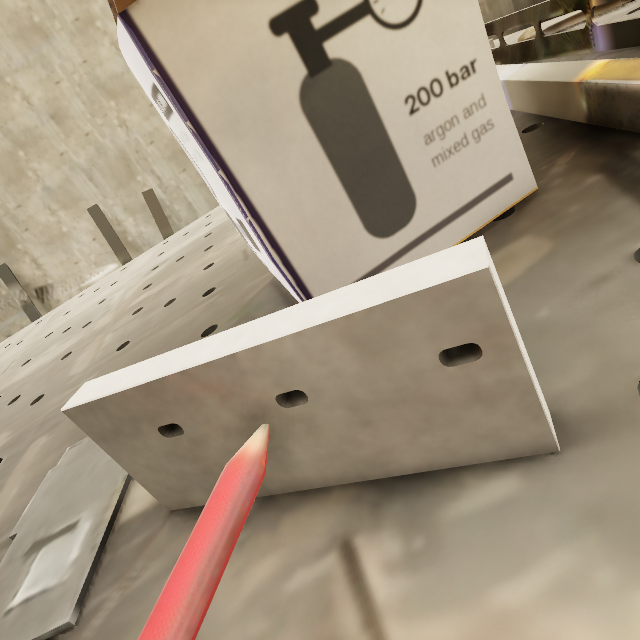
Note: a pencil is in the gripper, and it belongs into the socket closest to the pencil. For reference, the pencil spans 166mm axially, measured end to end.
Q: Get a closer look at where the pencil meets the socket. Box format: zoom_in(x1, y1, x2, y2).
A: zoom_in(180, 370, 410, 600)
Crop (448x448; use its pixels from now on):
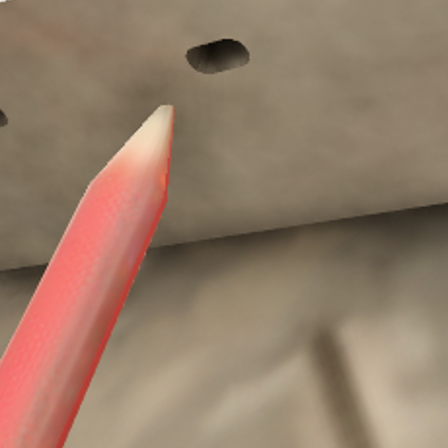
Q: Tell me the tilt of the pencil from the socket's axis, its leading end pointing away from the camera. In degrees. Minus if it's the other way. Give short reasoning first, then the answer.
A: Leading end at (167, 107)
30 mm back along its center line: (77, 299)
If it were straight, that would be at (94, 292)
The difference has a component of 14.8 px away from the camera
At about 3.92 px/mm, that's 14.8 / 3.92 = 3.8 mm
Its back end leans asin(3.8 / 30) = 7° that way, so its leading end points toward the camera
Answer: -7
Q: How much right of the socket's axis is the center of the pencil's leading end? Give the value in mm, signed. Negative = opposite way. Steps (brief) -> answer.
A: Leading end at (167, 107), socket at (217, 56)
Gap along the axis ≈ 8.4 mm
Pushed straight in, it lands at (183, 67)
Its miss has a component of 28.7 px left
Scale that way ≈ 6.36 px/mm
Offset = 28.7 / 6.36 = 4.5 mm
Answer: -4.5
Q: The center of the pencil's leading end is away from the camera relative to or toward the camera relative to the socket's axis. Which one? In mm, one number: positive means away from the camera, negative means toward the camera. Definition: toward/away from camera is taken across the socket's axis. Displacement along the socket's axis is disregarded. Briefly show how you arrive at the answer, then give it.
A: Leading end at (167, 107), socket at (217, 56)
Gap along the axis ≈ 8.4 mm
Pushed straight in, it lands at (183, 67)
Its miss has a component of 22.3 px away from the camera
Scale that way ≈ 4.28 px/mm
Offset = 22.3 / 4.28 = 5.2 mm
Answer: 5.2
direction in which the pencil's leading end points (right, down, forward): [0.29, -0.64, 0.71]
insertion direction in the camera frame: [0.20, -0.57, 0.79]
